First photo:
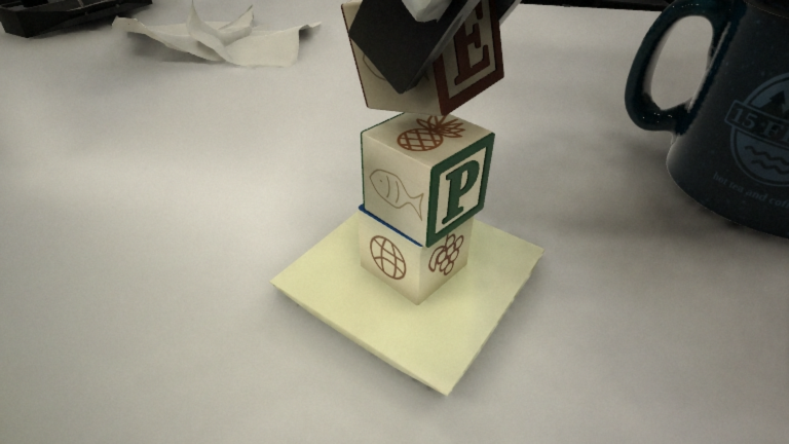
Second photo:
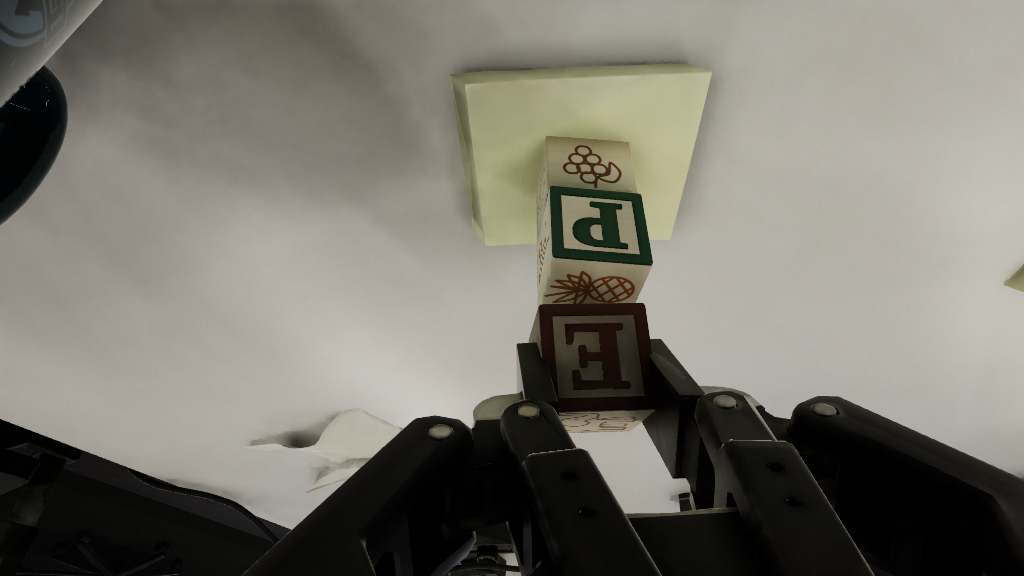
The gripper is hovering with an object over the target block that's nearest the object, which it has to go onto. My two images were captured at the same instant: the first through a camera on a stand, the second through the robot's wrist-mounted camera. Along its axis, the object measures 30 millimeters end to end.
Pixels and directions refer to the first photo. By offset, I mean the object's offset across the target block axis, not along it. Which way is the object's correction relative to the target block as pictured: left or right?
Left
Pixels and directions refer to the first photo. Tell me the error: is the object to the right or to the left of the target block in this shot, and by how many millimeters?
To the right, 1.4 millimeters
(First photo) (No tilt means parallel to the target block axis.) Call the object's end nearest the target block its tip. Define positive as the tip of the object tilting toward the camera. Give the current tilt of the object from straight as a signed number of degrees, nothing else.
5
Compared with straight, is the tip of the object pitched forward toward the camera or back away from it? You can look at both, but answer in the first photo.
The tip is pitched forward toward the camera.
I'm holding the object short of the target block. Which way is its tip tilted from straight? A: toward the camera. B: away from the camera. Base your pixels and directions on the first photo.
A
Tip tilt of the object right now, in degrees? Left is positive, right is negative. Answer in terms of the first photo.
-13°
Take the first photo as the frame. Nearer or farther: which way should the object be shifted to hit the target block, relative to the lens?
Nearer
